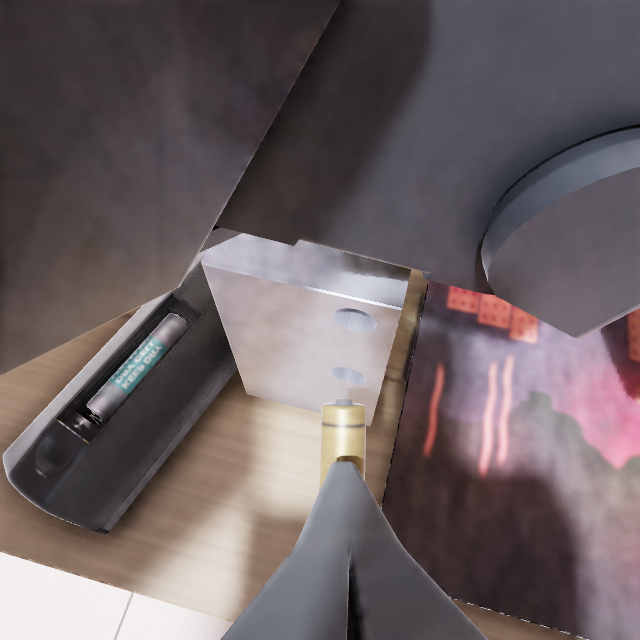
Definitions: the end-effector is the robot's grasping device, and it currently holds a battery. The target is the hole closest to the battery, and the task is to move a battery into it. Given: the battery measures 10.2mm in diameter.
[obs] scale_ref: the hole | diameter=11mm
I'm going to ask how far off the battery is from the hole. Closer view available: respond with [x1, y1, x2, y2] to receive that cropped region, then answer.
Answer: [250, 280, 500, 530]
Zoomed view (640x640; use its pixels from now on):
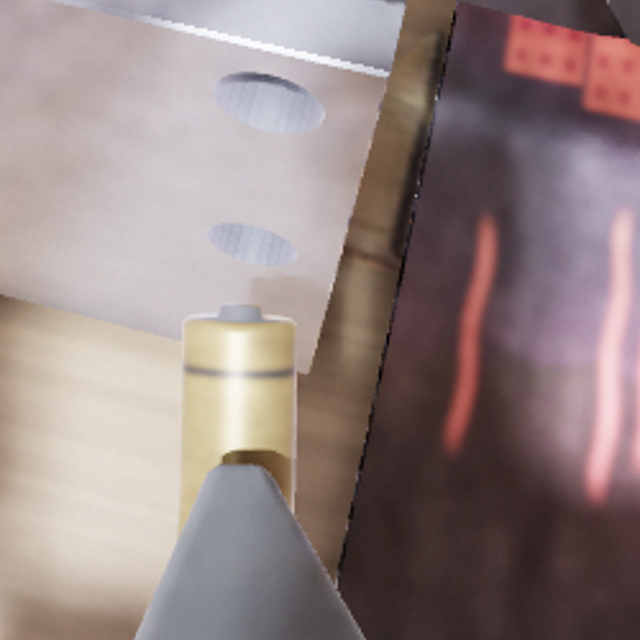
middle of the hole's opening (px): (268, 104)
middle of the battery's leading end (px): (240, 305)
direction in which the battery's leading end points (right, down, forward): [0.03, -1.00, 0.07]
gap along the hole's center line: 20.0 mm
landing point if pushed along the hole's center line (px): (290, 115)

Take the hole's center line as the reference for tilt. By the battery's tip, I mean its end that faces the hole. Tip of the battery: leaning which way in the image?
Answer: Left

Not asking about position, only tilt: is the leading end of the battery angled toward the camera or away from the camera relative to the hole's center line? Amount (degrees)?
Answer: toward, 25 degrees

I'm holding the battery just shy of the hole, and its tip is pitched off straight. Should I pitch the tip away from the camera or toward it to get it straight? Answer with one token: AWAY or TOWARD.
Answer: AWAY
